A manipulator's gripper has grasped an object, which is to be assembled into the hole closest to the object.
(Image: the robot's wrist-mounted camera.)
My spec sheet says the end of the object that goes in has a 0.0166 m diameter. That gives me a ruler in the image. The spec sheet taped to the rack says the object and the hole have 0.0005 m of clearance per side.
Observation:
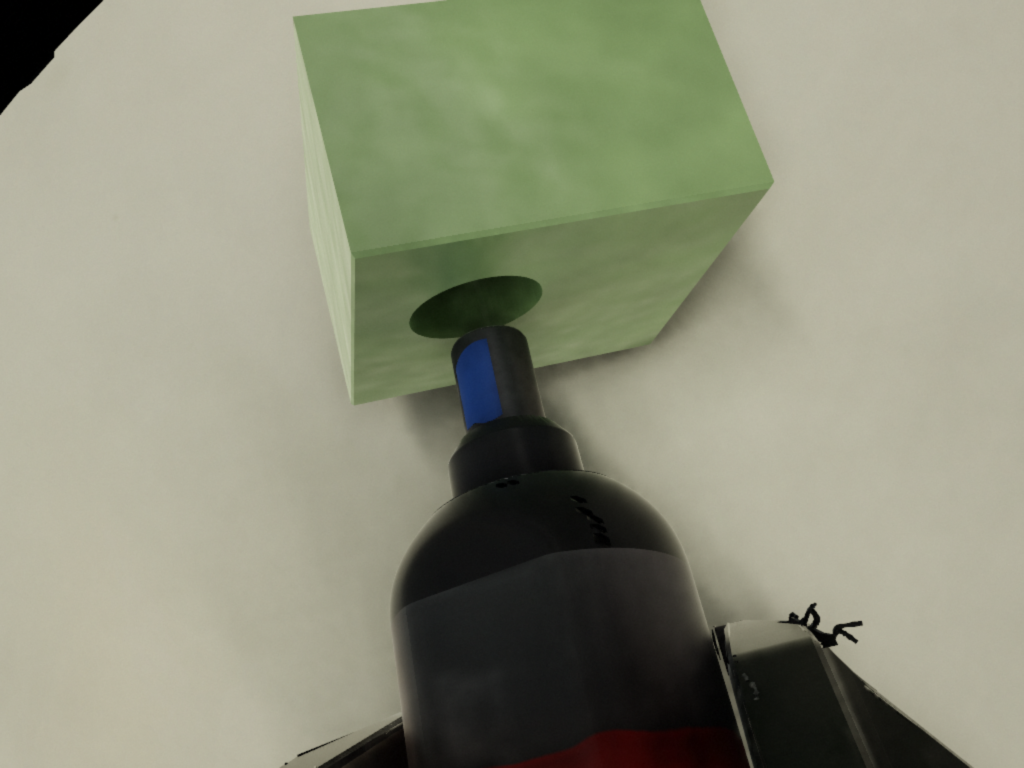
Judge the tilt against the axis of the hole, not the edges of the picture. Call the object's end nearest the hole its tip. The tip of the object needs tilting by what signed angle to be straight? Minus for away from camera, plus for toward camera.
+12.3°
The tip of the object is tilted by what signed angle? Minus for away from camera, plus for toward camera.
-12.3°
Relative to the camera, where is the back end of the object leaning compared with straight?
Toward the camera
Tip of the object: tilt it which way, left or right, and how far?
3.3° to the left
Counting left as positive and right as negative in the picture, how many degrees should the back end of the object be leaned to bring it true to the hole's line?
-3.3°
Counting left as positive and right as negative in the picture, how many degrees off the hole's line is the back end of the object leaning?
3.3°
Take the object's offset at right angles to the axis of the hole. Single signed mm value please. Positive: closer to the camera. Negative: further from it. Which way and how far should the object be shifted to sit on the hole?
7
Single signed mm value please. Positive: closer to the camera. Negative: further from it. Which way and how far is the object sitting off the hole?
-7
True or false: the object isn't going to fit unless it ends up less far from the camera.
True
